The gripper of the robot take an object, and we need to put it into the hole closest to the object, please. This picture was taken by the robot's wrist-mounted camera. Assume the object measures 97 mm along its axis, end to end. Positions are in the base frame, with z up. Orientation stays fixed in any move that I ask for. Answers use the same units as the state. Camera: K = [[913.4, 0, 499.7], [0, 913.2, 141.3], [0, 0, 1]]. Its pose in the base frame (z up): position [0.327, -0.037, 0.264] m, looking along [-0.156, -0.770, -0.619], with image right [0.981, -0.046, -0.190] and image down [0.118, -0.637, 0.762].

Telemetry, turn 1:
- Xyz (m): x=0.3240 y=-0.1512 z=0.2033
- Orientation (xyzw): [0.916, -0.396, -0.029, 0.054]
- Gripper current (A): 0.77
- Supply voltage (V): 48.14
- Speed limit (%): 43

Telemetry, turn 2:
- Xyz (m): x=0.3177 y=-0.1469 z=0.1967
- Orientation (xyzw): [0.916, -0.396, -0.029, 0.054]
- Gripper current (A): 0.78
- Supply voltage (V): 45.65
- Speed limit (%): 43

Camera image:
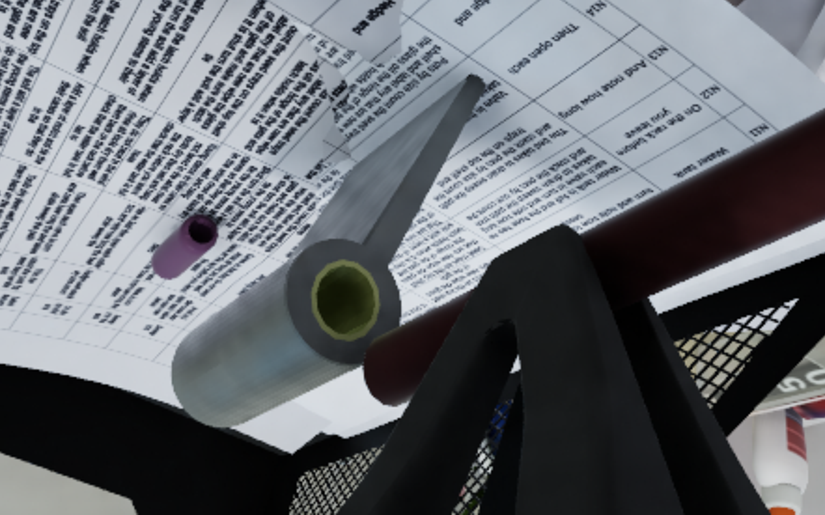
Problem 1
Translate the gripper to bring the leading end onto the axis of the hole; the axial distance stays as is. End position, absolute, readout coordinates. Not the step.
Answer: x=0.3121 y=-0.1421 z=0.1844
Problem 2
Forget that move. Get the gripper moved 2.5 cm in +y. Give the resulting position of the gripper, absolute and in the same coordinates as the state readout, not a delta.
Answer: x=0.3177 y=-0.1219 z=0.1967
